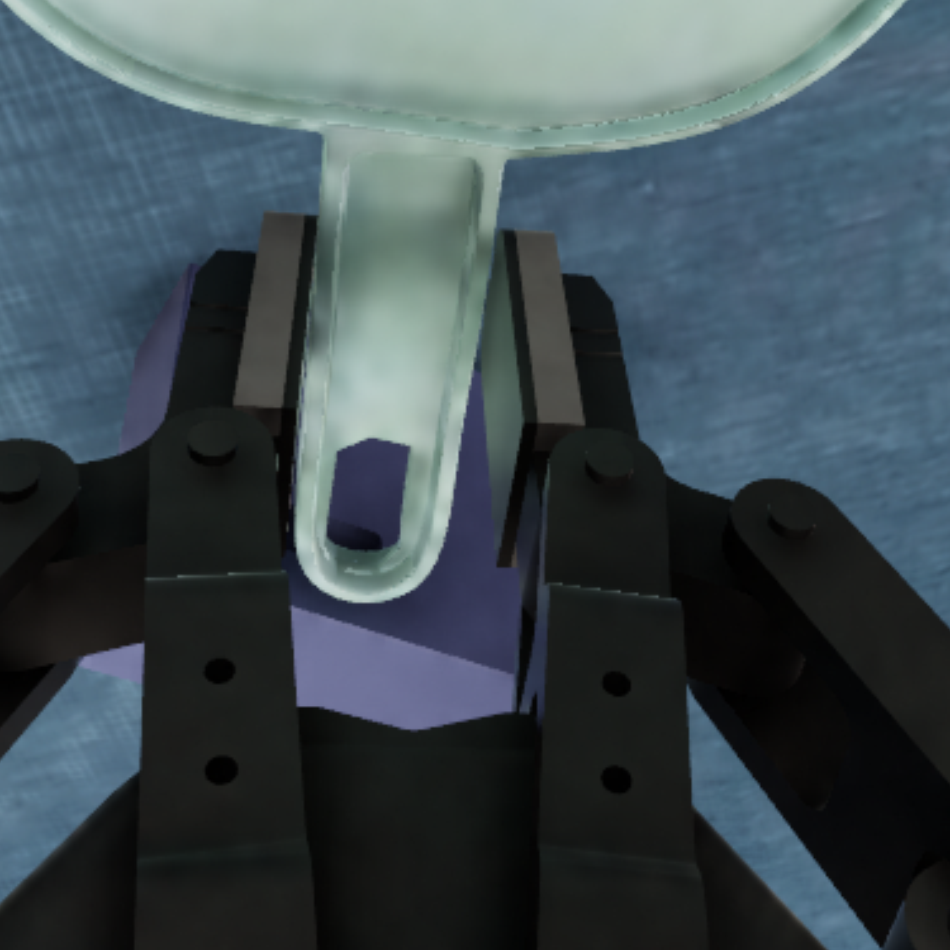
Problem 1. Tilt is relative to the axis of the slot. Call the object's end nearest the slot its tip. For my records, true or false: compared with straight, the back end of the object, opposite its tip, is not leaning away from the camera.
True
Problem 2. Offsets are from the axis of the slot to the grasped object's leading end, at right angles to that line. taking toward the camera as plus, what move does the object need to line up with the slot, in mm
-4.6 mm
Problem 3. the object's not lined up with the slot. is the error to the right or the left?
to the right
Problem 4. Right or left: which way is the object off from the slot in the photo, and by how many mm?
Right, 9.6 mm
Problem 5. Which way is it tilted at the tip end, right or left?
right
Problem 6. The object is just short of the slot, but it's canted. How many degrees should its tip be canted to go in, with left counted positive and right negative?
+21.4°
